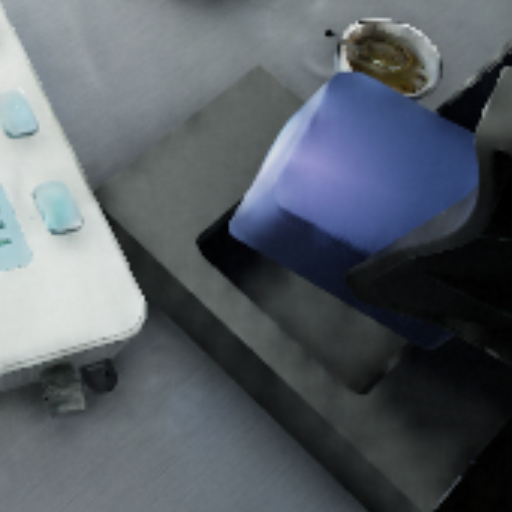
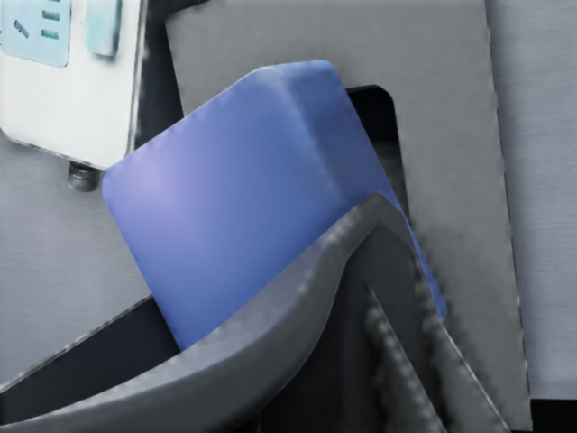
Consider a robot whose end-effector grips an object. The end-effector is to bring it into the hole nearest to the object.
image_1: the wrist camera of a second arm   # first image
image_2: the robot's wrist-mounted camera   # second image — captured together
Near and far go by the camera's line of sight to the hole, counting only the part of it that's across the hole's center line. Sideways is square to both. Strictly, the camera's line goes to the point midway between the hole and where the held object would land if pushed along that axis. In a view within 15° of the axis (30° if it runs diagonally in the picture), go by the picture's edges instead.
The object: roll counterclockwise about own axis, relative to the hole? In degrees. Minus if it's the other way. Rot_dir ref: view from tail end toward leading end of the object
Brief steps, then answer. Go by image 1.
Across its leading end, its midline runs from (257,171) to (461,287)
Matched to the hole, that would run from (273,151) to (446,309)
So it's rolled about 16° counterclockwise
=> +16

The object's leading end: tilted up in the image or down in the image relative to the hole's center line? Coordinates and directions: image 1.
Up

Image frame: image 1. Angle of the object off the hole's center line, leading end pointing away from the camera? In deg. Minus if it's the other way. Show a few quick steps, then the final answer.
If it were straight, the object would be seen about 40° from end-on
It's seen about 36° from end-on
Its tail end leans 40 - 36 = 4° towards the camera, so its leading end points away from the camera
=> +4

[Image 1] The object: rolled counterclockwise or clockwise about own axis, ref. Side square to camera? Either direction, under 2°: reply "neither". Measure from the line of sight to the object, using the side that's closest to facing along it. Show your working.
Across its leading end, its midline runs from (257,171) to (461,287)
Square to the camera, that would run from (277,148) to (442,313)
So it's rolled about 19° counterclockwise
=> Counterclockwise

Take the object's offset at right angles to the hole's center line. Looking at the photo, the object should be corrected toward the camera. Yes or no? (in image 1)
Yes

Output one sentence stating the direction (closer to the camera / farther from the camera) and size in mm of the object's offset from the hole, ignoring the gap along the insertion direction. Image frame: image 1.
The object is 5.2 mm farther from the camera.
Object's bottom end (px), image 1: (356,228)
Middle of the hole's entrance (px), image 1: (322,270)
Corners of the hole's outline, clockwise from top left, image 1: (188,242), (289,157), (459,299), (360,401)
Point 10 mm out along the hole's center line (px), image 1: (335,258)
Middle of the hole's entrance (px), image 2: (317,215)
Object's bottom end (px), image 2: (304,222)
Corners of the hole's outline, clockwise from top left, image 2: (217,116), (390,78), (425,322), (258,324)
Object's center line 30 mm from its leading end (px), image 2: (249,260)
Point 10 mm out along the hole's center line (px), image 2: (306,221)
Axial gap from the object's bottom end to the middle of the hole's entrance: 23.3 mm
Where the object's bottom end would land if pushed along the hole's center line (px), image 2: (330,206)
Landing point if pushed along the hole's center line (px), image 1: (326,258)
